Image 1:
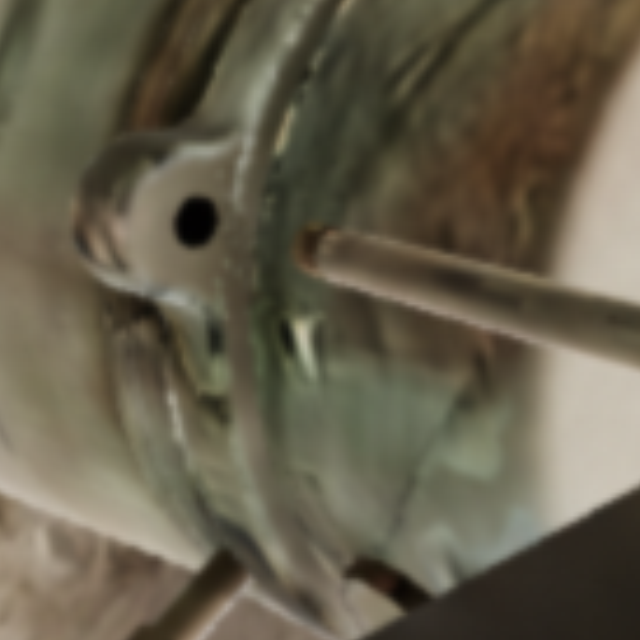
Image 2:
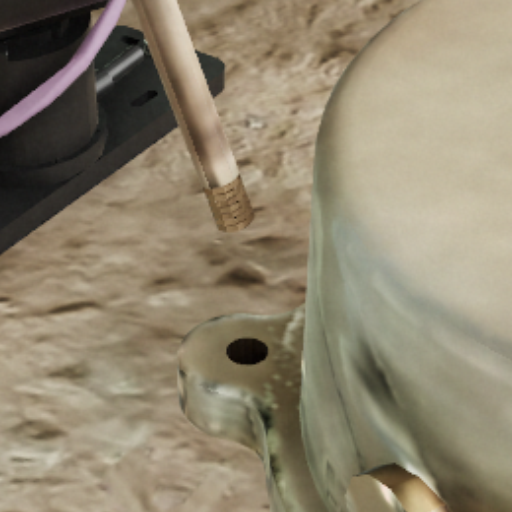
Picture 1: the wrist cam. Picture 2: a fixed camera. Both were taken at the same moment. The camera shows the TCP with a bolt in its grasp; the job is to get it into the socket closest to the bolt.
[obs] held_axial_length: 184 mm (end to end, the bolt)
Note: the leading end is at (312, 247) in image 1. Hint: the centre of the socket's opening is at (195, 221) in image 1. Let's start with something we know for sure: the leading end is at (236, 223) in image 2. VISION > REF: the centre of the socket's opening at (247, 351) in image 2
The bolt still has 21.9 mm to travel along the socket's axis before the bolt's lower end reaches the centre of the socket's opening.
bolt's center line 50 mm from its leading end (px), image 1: (529, 308)
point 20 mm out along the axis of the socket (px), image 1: (312, 249)
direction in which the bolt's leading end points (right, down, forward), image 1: [-0.53, -0.02, 0.85]
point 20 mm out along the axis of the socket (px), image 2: (248, 238)
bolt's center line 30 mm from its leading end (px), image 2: (162, 25)
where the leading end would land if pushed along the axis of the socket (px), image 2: (236, 347)
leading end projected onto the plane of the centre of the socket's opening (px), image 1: (184, 217)
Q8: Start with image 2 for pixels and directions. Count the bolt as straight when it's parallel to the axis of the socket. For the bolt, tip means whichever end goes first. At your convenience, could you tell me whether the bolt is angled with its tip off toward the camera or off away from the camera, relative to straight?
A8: Toward
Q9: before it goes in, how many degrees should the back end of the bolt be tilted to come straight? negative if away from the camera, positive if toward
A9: +6°
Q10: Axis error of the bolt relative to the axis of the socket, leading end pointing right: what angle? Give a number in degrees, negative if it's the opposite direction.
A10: 18
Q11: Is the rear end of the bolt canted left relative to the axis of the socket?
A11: yes
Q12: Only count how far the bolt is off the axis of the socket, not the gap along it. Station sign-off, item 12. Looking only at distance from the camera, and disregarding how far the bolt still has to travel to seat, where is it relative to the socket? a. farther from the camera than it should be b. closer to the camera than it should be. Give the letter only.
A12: a
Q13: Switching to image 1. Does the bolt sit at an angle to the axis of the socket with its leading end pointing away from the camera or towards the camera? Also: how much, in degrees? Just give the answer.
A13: away, 19°
